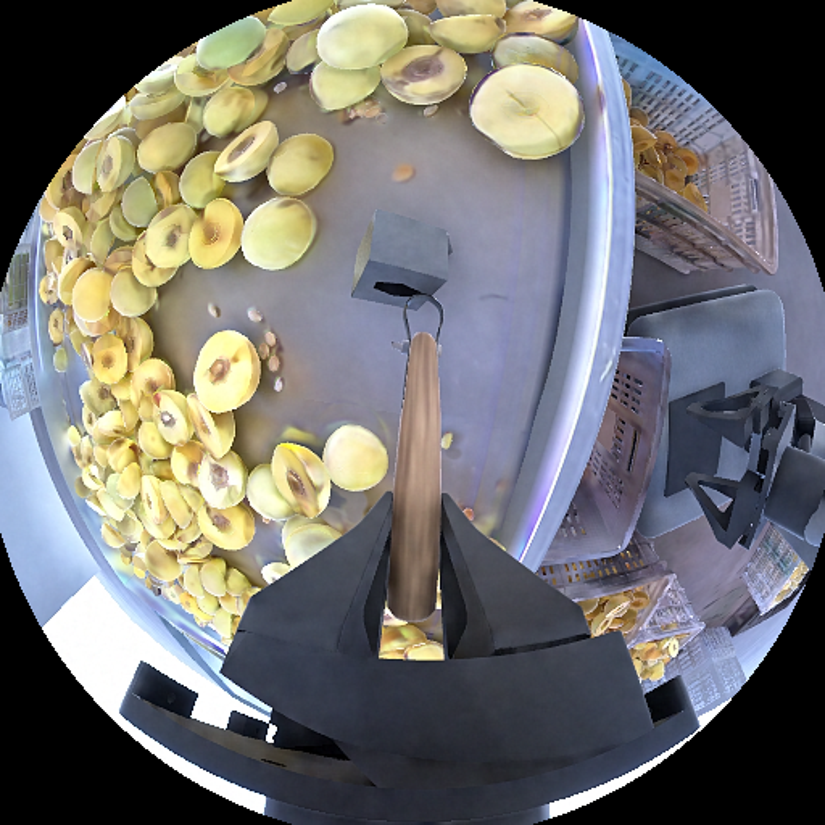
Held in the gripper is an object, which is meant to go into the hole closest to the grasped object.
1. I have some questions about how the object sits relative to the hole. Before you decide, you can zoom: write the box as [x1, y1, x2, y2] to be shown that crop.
[320, 250, 490, 420]
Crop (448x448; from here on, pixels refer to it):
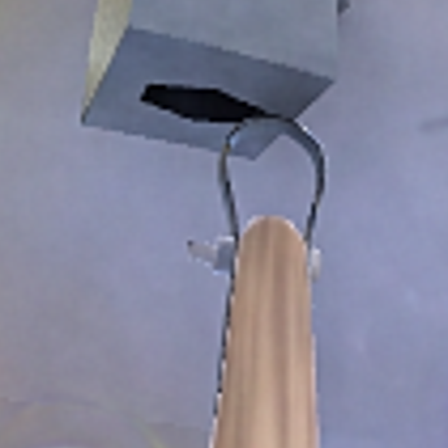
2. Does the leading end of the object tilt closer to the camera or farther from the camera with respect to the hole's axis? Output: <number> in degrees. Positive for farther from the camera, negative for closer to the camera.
8
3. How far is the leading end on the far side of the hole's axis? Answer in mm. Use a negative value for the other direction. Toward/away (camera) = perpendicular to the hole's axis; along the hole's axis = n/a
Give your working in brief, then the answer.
Leading end at (274, 121), hole at (203, 105)
Gap along the axis ≈ 3.2 mm
Pushed straight in, it lands at (274, 106)
Its miss has a component of 1.2 px closer to the camera
Scale that way ≈ 2.75 px/mm
Offset = 1.2 / 2.75 = 0.4 mm
=> -0.4
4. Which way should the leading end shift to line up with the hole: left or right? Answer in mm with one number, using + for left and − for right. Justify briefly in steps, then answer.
Leading end at (274, 121), hole at (203, 105)
Gap along the axis ≈ 3.2 mm
Pushed straight in, it lands at (274, 106)
Its miss has a component of 71.4 px right
Scale that way ≈ 5.4 px/mm
Offset = 71.4 / 5.4 = 13.2 mm
=> 13.2
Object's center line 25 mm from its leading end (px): (270, 235)
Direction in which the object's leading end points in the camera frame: [0.04, -0.96, 0.27]
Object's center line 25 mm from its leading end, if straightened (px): (271, 243)
